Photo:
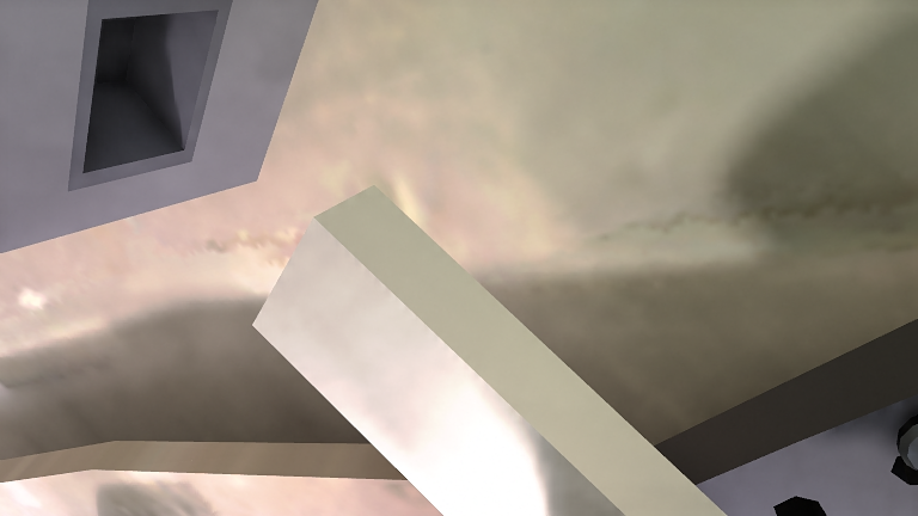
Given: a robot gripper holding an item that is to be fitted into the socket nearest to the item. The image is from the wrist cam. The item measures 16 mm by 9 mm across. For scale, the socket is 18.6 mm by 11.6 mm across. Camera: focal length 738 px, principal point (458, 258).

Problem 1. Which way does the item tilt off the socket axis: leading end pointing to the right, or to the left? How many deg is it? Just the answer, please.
left, 6 deg
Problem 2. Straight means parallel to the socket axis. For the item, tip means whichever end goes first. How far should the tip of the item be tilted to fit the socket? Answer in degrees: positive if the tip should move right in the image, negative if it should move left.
+6°
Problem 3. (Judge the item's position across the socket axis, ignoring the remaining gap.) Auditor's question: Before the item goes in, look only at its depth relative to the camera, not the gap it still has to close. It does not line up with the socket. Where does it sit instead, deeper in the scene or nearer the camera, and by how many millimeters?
Deeper in the scene, 3.4 mm
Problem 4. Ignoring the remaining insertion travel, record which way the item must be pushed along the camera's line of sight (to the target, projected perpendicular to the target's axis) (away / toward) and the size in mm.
Toward, 3.4 mm
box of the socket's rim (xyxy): [82, 9, 218, 173]
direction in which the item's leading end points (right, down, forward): [-0.73, -0.68, 0.11]
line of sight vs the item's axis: 75 deg
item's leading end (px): (312, 256)
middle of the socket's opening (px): (148, 93)
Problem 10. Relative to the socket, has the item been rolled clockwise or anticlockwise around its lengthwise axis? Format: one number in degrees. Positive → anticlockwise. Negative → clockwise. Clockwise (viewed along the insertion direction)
-4
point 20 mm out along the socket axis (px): (265, 233)
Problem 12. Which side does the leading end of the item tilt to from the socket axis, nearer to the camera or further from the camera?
nearer
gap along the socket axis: 23.2 mm
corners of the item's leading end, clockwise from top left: (313, 217), (374, 184), (310, 287), (252, 325)
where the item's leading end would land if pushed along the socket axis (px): (178, 100)
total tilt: 10 deg
